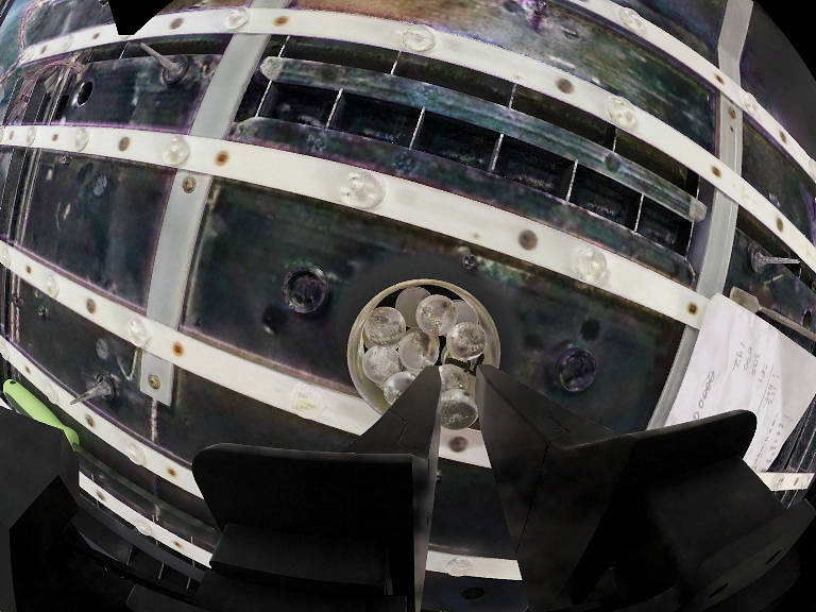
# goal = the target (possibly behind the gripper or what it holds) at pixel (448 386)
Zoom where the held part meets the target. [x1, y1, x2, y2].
[400, 350, 510, 460]
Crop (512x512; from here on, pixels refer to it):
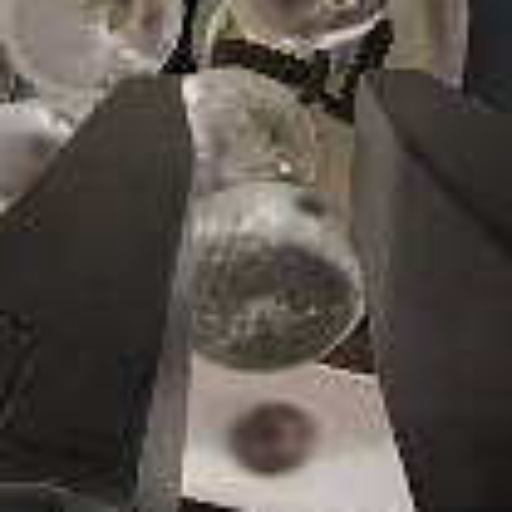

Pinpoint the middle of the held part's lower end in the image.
(261, 273)

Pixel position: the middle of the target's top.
(228, 169)

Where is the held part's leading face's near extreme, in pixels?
(235, 182)

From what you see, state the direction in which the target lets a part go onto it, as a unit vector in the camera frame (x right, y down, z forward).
[0.02, -0.12, 0.99]

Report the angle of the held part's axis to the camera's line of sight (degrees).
34°

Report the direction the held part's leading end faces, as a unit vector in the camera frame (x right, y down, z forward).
[0.03, -0.30, 0.95]

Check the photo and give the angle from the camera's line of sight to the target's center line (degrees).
20°

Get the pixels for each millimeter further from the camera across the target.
11.2

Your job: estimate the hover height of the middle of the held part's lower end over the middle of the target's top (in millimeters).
22 mm

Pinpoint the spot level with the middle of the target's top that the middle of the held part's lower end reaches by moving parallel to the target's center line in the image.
(233, 171)

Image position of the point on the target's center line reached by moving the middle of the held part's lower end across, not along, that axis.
(255, 271)

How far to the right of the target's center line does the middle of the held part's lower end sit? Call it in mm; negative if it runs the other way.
0

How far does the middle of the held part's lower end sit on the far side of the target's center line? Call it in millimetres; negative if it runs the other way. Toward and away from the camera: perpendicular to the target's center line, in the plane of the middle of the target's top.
0
